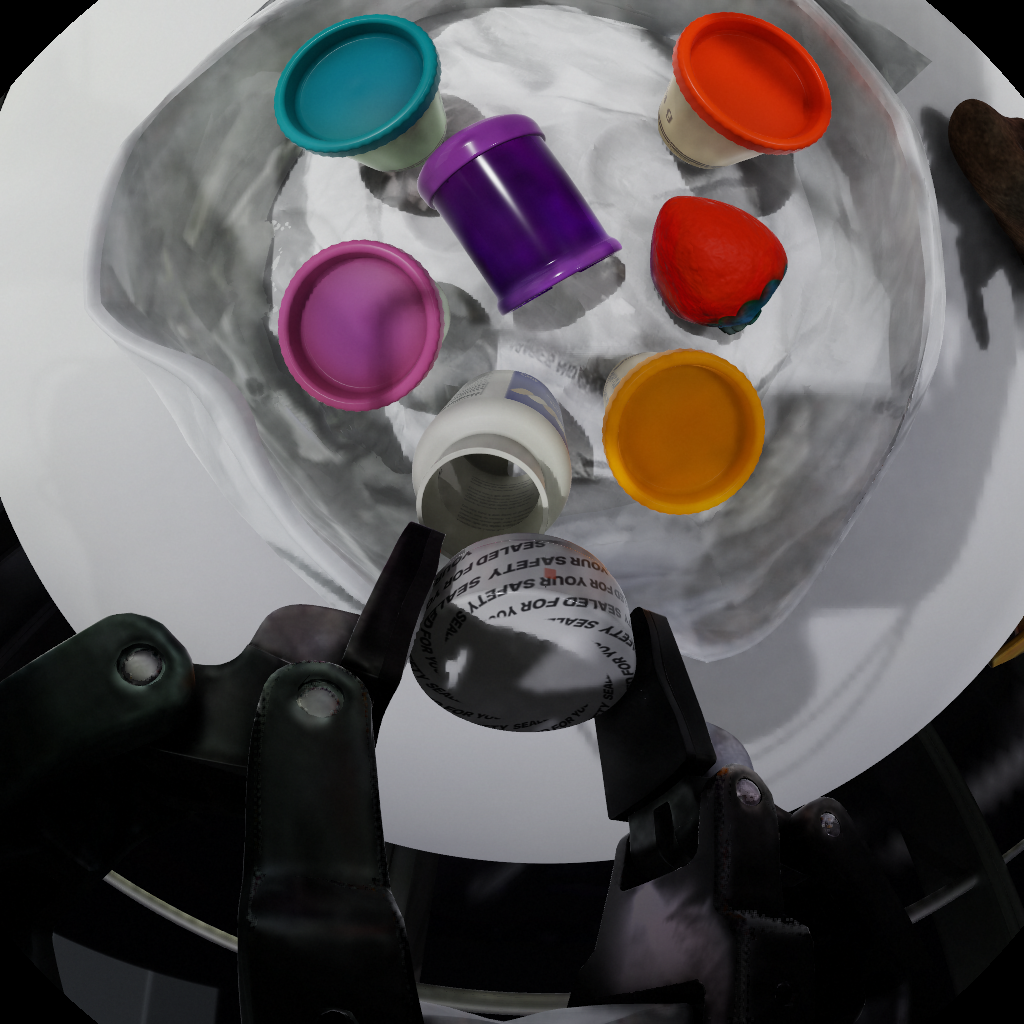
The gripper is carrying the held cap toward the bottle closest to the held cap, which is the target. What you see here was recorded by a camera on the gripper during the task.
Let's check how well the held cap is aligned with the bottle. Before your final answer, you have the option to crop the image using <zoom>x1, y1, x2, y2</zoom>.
<zoom>370, 390, 740, 760</zoom>
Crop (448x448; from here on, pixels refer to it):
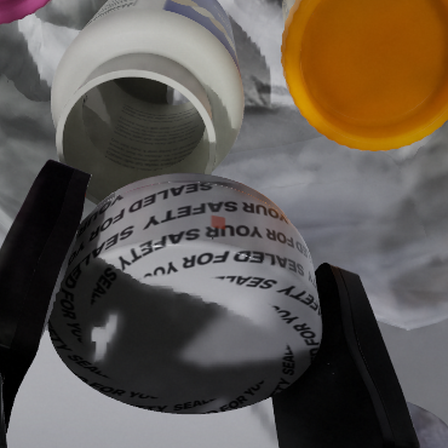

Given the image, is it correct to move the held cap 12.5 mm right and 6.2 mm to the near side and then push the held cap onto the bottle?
No. That move goes the wrong way. Tilt the held cap's tail end 5 degrees to the near side, pivoting on its leading end. Shift the held cap 12.5 mm left and 6.2 mm to the near side. Then push it straight on.
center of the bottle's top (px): [135, 148]
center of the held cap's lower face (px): [188, 263]
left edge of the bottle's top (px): [54, 137]
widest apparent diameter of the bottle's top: 163 px
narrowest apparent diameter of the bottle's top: 145 px
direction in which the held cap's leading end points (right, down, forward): [0.06, -0.52, 0.85]
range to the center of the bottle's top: 11.0 cm
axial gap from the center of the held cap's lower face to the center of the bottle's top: 26.4 mm
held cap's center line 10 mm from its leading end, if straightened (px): [186, 304]
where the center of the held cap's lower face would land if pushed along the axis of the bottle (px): [192, 183]
